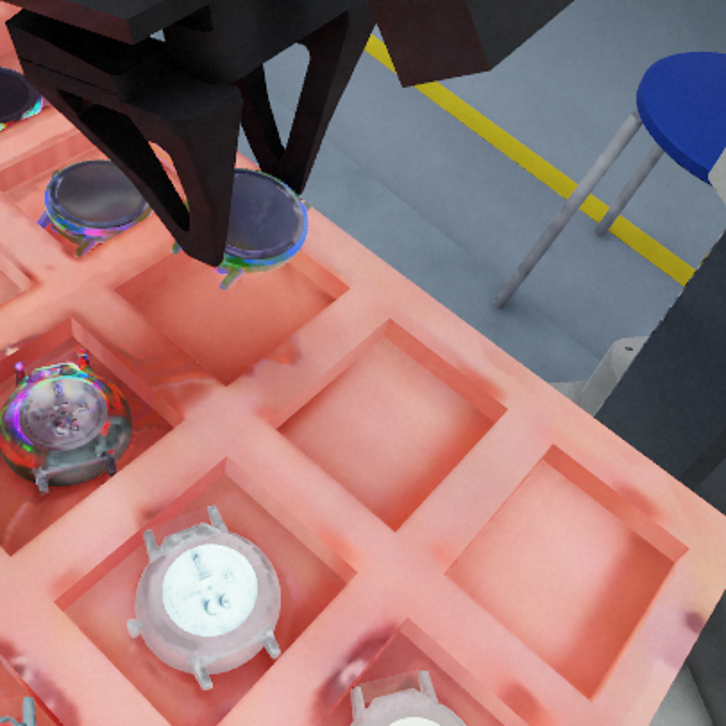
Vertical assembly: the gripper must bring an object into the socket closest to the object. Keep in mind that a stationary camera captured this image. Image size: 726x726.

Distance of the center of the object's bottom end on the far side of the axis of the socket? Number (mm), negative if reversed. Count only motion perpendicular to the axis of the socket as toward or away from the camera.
-0.8
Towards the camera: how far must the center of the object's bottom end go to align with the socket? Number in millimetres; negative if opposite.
-0.8
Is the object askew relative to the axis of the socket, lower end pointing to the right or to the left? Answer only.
Left
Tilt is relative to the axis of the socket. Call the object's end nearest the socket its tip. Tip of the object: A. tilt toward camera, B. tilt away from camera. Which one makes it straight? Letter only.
A
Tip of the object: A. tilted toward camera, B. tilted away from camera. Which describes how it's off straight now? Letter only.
B
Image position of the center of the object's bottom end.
[243, 232]
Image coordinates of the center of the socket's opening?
[236, 289]
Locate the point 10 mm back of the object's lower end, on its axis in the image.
[247, 214]
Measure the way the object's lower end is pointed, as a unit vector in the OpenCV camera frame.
[-0.27, 0.55, 0.79]
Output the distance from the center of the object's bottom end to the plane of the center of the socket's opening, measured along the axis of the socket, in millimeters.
31.8
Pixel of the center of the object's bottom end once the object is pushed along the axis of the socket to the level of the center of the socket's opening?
[236, 290]
